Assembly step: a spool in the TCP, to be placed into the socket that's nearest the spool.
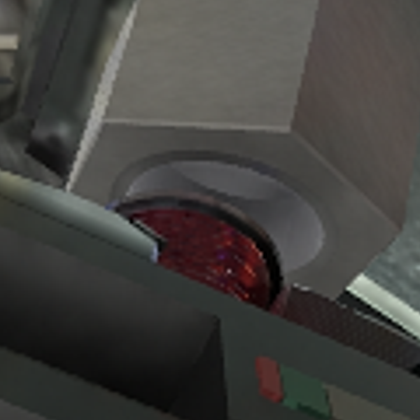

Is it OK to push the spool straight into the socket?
Not yet. Swing the spool's back end 13 degrees to the far side, pivoting on its leading end. Shift the spool 5 mm right and 6 mm to the far side. Then guide it straight in.

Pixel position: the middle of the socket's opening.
(223,221)

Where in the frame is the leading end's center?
(181,265)

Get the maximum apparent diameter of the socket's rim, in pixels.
201

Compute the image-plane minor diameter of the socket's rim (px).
108

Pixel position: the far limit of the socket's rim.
(210,270)

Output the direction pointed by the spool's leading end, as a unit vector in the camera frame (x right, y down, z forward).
[0.16, -0.69, 0.71]

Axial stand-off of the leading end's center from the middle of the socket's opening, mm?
13 mm

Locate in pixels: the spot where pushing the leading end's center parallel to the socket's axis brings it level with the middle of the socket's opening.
(200,192)

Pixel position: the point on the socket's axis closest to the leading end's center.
(205,293)

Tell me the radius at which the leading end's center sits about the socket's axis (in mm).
8
